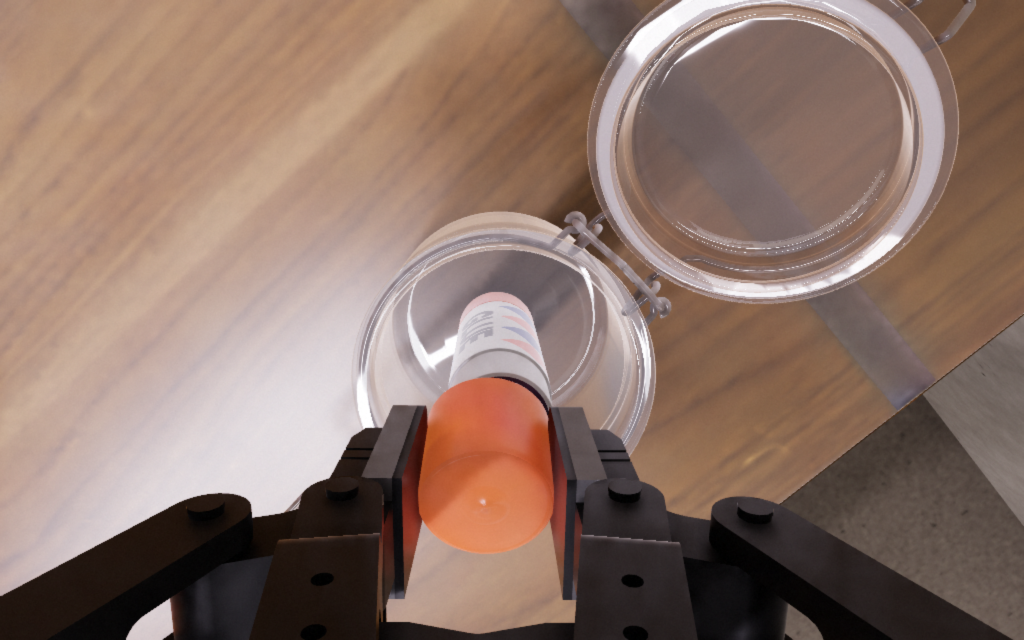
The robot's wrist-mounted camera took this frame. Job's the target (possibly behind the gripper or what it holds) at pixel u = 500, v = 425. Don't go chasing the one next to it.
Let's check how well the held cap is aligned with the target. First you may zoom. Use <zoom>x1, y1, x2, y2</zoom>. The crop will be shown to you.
<zoom>320, 280, 580, 540</zoom>
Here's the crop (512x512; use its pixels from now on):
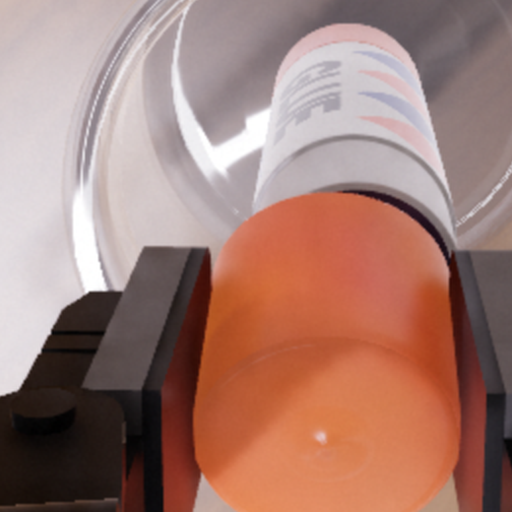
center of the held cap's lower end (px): (331, 293)
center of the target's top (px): (355, 286)
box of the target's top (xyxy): [246, 182, 463, 385]
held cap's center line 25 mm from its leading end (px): (326, 446)
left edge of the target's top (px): (245, 288)
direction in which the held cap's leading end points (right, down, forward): [-0.01, -0.46, 0.89]
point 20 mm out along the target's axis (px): (357, 356)
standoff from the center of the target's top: 4 mm
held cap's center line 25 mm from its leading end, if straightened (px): (330, 387)
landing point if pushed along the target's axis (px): (331, 282)
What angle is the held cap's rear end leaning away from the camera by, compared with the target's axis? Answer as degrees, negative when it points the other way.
+15.1
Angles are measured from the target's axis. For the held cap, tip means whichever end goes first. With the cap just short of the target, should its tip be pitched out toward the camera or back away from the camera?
Back away from the camera
